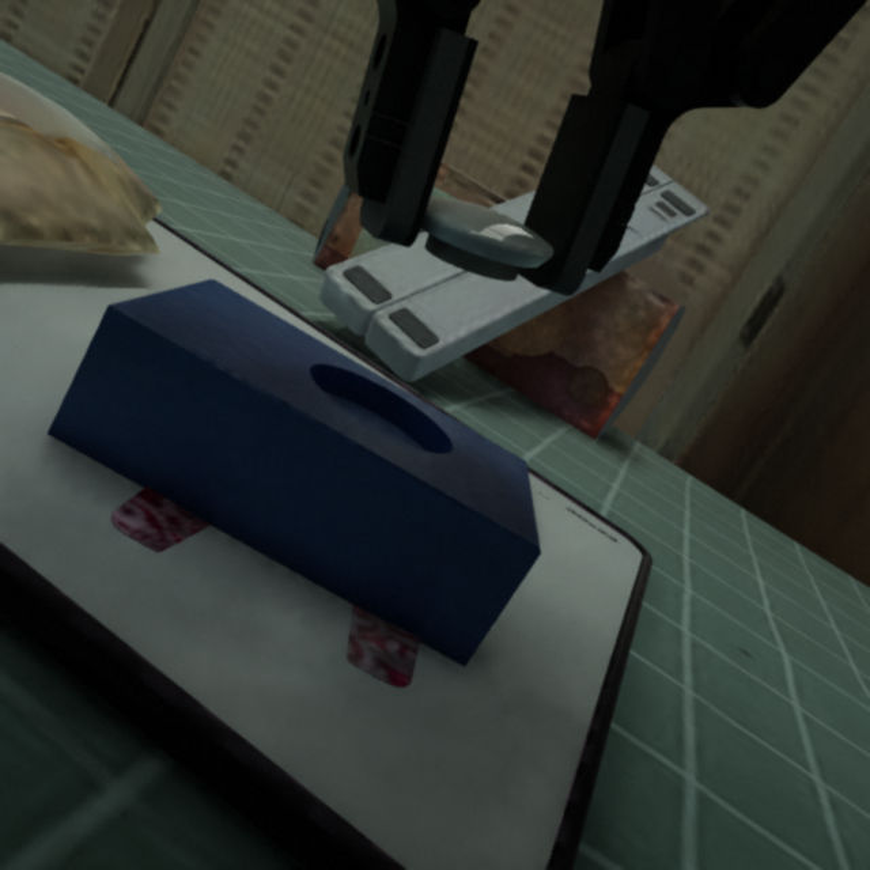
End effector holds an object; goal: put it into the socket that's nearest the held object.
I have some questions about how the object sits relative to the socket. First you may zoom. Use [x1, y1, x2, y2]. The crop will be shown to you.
[280, 80, 670, 470]
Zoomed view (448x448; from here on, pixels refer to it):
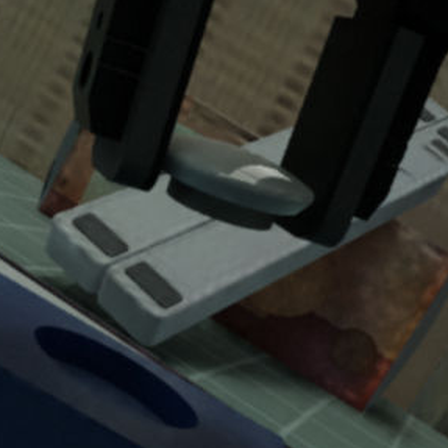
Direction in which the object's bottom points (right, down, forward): [-0.32, 0.87, 0.37]

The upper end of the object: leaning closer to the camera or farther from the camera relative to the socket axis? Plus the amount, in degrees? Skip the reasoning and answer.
7 degrees closer

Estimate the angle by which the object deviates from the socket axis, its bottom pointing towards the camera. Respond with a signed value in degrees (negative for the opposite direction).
-7
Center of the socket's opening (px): (117, 376)

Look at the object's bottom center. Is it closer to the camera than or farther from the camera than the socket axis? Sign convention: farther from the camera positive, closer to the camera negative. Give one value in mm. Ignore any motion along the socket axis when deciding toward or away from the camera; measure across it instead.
0
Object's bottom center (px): (218, 208)
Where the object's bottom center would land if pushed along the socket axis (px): (120, 377)
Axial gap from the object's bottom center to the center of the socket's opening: 35 mm
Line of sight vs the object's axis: 79 degrees
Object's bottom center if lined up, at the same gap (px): (216, 207)

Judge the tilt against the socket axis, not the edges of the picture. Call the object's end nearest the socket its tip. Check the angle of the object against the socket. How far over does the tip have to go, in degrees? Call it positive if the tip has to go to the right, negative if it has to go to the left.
-11°

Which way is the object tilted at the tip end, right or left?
Right
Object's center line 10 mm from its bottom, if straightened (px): (249, 157)
